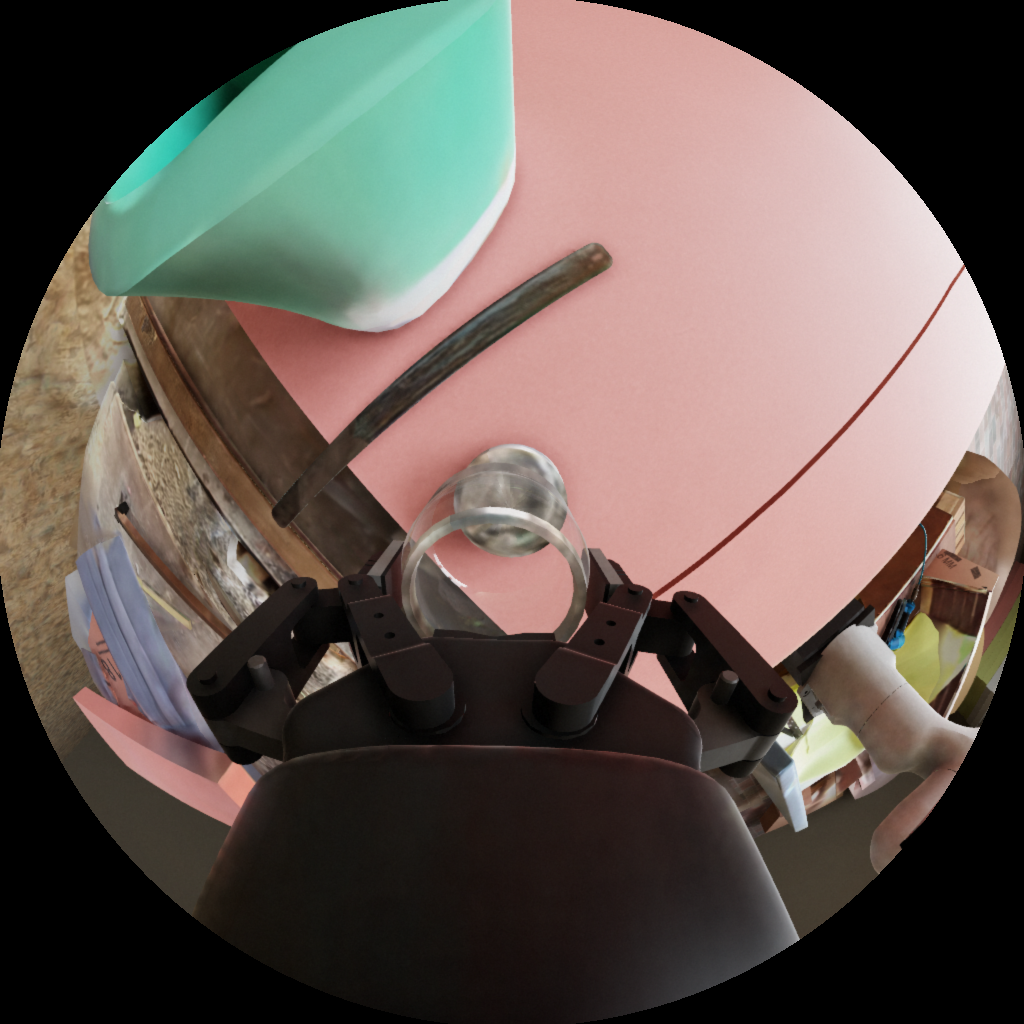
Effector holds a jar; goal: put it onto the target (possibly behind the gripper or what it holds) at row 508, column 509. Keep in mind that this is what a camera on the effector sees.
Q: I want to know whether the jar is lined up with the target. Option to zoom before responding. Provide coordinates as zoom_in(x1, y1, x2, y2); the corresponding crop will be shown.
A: zoom_in(380, 410, 590, 620)
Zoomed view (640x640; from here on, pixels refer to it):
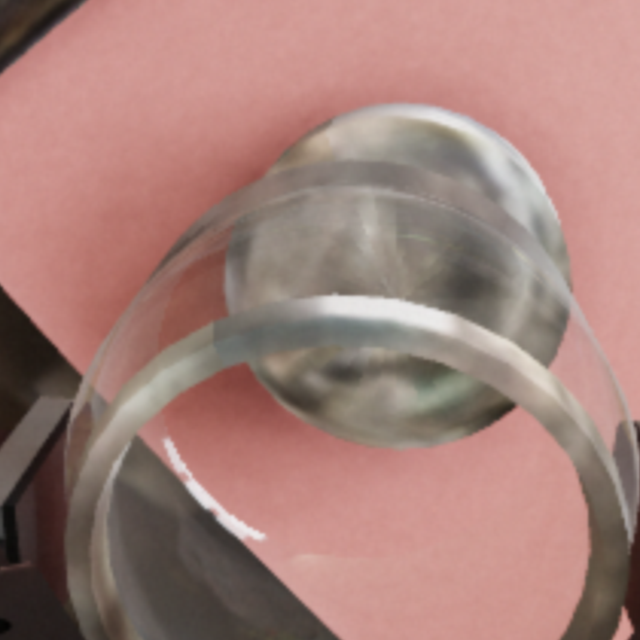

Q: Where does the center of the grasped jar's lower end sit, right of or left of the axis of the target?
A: Left

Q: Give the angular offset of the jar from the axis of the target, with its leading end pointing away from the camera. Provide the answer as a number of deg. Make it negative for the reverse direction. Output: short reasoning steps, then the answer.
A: If it were straight, the jar would be seen about 23° from end-on
It's seen about 22° from end-on
Its back end leans 23 - 22 = 1° towards the camera, so its leading end points away from the camera
Answer: +1

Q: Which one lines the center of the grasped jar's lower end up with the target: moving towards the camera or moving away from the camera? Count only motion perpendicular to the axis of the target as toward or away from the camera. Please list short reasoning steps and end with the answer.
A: Leading end at [357, 382], target at [394, 299]
Gap along the axis ≈ 33.7 mm
Pushed straight on, it lands at [373, 316]
Its miss has a component of 21.0 px away from the camera
Scale that way ≈ 4.86 px/mm
Offset = 21.0 / 4.86 = 4.3 mm
Answer: Towards

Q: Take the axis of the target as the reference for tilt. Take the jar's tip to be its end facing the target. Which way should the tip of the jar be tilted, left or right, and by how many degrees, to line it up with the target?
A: Right, 4 degrees

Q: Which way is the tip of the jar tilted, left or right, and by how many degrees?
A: Left, 4 degrees
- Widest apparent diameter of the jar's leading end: 424 px
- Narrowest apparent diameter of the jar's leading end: 393 px
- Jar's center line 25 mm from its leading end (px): [353, 446]
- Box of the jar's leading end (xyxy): [147, 170, 571, 565]
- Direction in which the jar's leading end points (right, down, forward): [-0.01, -0.31, 0.95]
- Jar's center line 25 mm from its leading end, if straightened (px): [342, 448]
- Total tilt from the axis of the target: 4 degrees
